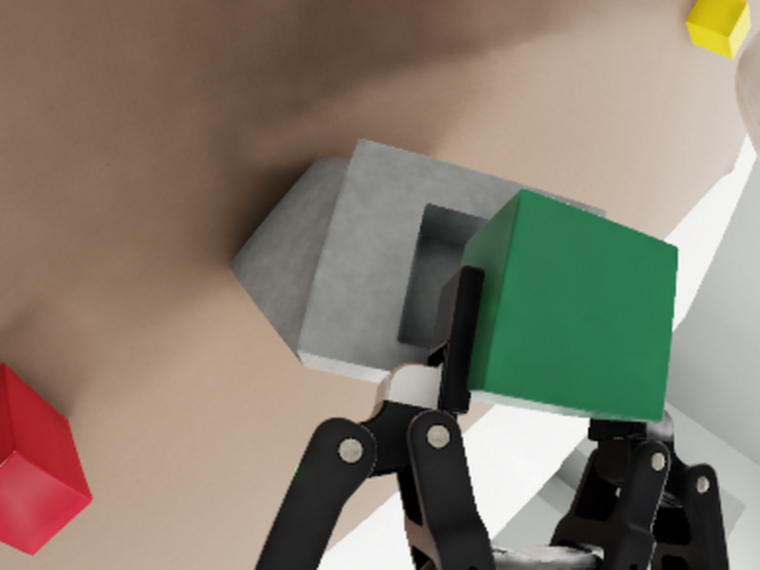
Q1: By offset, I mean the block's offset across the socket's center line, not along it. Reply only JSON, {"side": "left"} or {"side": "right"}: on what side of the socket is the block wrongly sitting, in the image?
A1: {"side": "right"}
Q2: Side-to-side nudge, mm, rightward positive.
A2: -11.3 mm
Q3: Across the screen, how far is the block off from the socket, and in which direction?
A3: 11.3 mm to the right
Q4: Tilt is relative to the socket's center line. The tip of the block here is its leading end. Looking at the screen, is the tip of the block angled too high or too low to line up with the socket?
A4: Too high
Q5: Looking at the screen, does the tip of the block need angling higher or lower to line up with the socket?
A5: Lower
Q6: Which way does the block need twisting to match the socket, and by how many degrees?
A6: Counterclockwise, 2°
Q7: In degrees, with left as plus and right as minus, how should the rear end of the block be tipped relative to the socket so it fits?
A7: +2°
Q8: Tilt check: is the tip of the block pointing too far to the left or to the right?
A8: left
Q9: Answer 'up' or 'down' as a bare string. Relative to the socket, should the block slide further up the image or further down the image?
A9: up
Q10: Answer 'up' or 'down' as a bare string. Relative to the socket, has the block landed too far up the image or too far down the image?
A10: down
